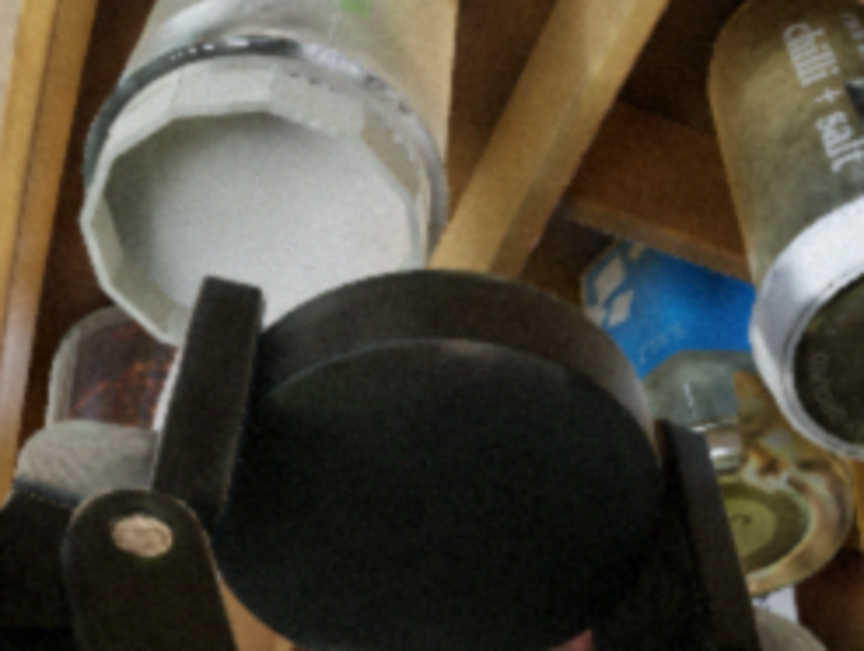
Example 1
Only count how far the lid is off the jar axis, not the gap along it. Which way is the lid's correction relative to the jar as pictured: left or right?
Left
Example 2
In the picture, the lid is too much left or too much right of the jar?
Too much right
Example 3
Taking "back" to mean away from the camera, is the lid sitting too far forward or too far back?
too far back
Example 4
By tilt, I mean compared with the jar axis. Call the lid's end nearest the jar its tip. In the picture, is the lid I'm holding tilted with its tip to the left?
Yes
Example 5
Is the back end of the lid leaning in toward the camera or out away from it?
toward
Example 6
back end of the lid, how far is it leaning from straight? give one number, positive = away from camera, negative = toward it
-8°
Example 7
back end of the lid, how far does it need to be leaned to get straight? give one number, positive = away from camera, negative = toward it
+8°
